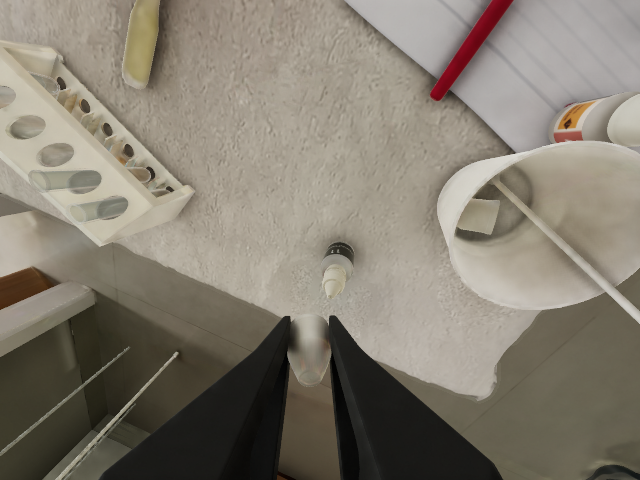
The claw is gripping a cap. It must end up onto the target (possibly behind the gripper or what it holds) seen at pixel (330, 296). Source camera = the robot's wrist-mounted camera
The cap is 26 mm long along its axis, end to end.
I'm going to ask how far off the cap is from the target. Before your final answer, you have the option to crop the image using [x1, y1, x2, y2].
[200, 240, 350, 390]
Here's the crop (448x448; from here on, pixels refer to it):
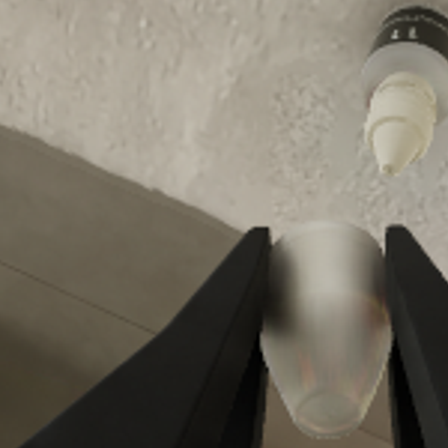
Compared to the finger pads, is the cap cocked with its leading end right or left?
left
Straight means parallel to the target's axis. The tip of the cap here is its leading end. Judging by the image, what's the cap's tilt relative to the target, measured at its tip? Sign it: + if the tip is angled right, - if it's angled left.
-15°
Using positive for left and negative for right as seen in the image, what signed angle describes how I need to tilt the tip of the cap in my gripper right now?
-15°
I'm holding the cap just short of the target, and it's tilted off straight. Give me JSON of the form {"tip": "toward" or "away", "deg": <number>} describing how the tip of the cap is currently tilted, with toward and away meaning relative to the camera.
{"tip": "away", "deg": 4}
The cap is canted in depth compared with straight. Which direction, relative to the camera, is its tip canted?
Away from the camera
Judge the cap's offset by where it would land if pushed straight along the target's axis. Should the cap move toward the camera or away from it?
toward
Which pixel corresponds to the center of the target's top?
[389, 169]
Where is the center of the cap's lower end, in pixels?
[325, 267]
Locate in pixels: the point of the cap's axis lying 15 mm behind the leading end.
[327, 345]
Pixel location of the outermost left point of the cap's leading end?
[265, 257]
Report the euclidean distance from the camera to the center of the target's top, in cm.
12.9 cm
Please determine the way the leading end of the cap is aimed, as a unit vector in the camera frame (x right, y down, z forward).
[-0.06, -0.37, 0.93]
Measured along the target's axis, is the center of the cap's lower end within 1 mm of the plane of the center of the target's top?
no
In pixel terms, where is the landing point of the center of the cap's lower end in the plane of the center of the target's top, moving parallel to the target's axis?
[353, 187]
